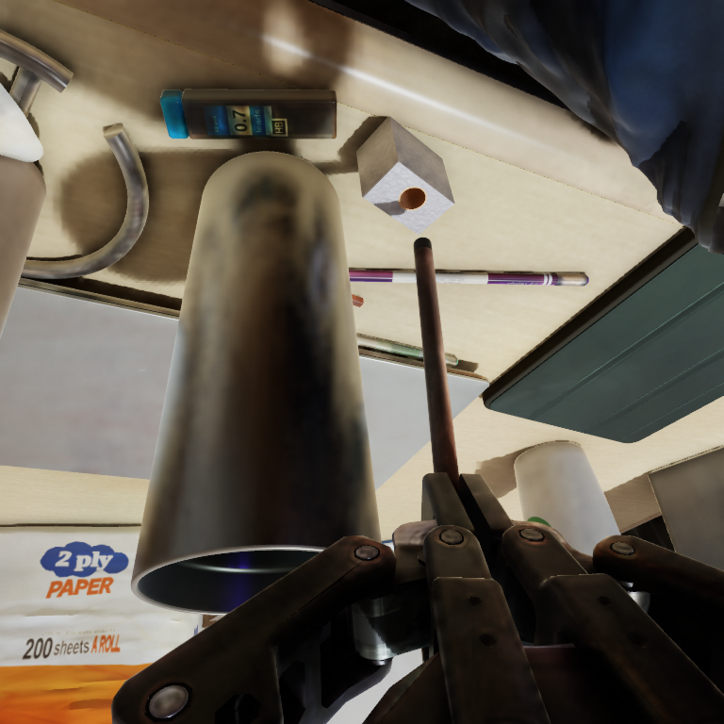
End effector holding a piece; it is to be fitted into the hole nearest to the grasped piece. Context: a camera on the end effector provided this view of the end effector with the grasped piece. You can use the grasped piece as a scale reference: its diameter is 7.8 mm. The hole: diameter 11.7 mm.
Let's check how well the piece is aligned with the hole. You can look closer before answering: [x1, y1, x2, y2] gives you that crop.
[360, 170, 510, 320]
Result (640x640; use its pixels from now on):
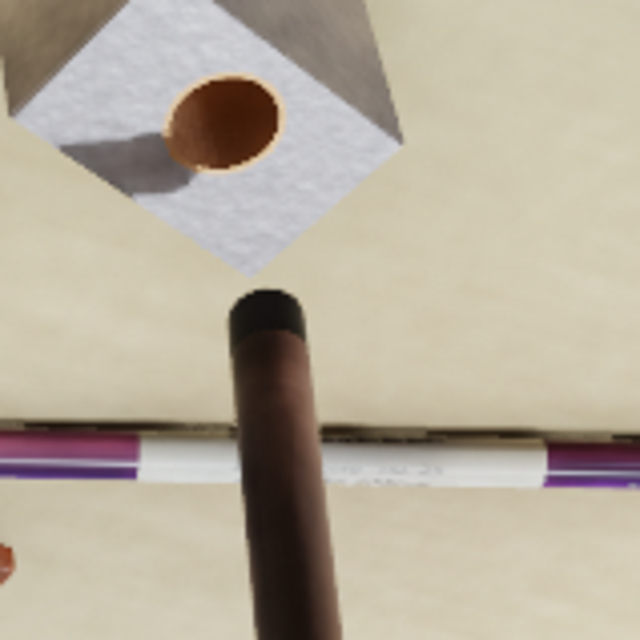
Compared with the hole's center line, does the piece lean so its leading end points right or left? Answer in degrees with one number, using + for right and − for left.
4
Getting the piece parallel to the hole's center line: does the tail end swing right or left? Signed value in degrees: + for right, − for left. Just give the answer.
4
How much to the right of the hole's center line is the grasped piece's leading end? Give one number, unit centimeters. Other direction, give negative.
0.0
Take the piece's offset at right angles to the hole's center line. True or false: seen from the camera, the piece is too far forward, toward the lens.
False
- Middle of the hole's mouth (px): [224, 124]
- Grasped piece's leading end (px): [265, 312]
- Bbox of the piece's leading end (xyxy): [226, 282, 303, 341]
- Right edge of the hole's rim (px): [279, 110]
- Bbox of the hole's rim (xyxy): [169, 77, 279, 169]
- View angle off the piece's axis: 43°
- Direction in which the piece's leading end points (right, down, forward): [-0.01, -0.81, 0.58]
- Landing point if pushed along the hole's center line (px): [231, 156]
